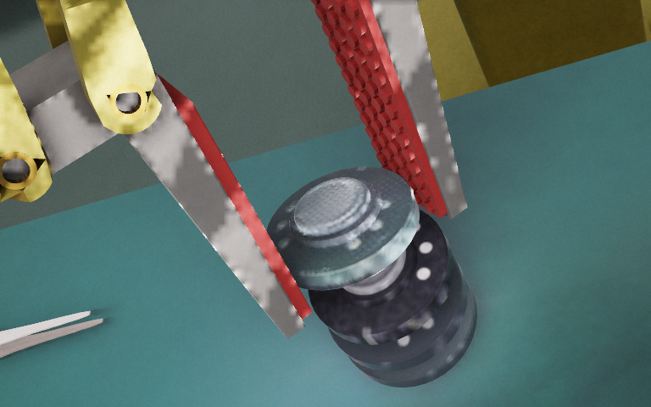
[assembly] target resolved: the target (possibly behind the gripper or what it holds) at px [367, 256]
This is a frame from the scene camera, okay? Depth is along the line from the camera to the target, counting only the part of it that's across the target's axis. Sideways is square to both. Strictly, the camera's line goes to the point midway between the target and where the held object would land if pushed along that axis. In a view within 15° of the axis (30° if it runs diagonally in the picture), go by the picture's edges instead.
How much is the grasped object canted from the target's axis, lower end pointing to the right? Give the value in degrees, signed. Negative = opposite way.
-11
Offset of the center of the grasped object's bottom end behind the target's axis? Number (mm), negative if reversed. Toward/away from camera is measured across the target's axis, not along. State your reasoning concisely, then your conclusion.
Lower end at (344, 232), target at (367, 256)
Gap along the axis ≈ 7.0 mm
Pushed straight on, it lands at (356, 247)
Its miss has a component of 13.6 px away from the viewer
Scale that way ≈ 3.32 px/mm
Offset = 13.6 / 3.32 = 4.1 mm
Answer: +4.1
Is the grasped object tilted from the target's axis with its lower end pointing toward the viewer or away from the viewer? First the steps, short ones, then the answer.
If it were straight, the grasped object would be seen about 41° from end-on
It's seen about 52° from end-on
Its tail end leans 52 - 41 = 11° away from the viewer, so its lower end points toward the viewer
Answer: toward
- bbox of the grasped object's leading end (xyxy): [272, 182, 419, 291]
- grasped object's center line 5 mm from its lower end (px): (337, 217)
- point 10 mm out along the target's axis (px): (349, 235)
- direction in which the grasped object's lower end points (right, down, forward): [0.35, 0.74, 0.57]
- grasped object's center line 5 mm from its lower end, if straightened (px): (335, 221)
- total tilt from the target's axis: 15°
